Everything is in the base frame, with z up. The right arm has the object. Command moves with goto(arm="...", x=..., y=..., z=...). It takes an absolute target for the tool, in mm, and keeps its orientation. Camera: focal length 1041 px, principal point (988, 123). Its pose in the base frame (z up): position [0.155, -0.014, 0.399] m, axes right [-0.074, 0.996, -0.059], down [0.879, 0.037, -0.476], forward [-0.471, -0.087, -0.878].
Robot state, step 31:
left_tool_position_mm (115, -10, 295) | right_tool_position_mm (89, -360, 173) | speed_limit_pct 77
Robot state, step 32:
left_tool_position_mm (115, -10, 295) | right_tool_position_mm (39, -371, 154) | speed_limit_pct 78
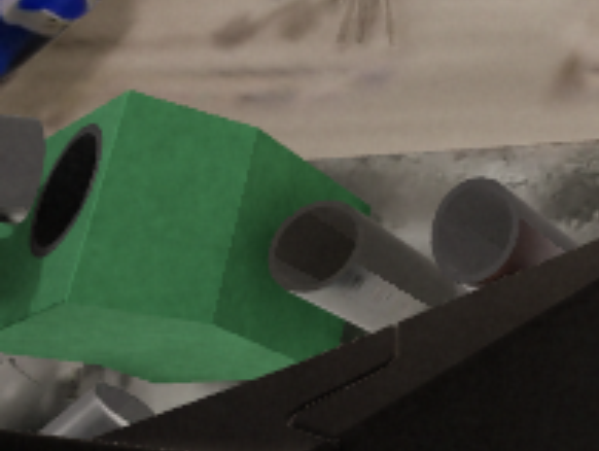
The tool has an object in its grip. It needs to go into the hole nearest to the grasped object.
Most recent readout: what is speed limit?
78%
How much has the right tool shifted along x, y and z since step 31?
(-50, -11, -19)
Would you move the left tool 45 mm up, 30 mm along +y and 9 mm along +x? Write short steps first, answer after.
Now at (115, -10, 295)
Move by (9, 30, 45)
x: 115 + 9 = 124
y: -10 + 30 = 20
z: 295 + 45 = 340
=> goto(arm="left", x=124, y=20, z=340)
